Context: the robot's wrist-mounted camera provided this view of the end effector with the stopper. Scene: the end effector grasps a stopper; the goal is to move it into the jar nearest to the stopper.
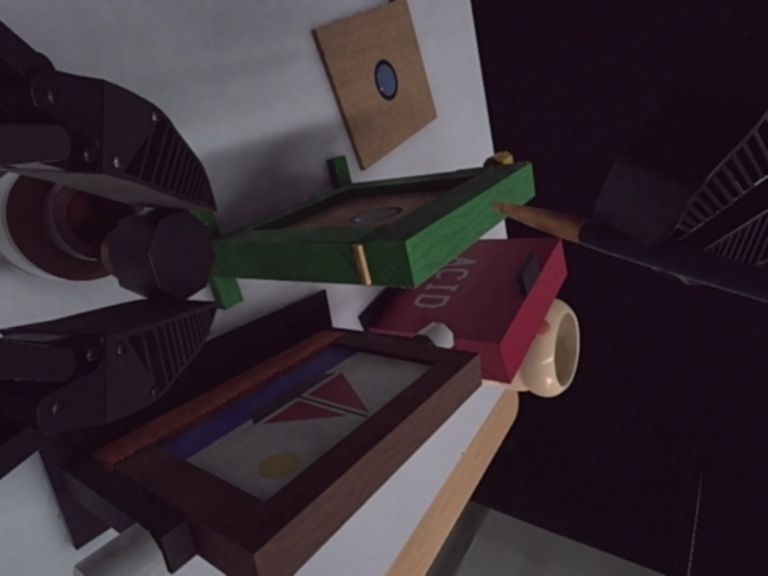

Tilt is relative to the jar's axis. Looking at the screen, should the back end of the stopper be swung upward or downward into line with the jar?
upward
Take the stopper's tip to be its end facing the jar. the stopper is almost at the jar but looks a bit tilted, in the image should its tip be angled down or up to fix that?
its tip should be angled down.
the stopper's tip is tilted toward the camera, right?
yes
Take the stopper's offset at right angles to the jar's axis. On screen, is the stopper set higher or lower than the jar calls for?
lower
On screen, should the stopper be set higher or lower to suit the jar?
higher
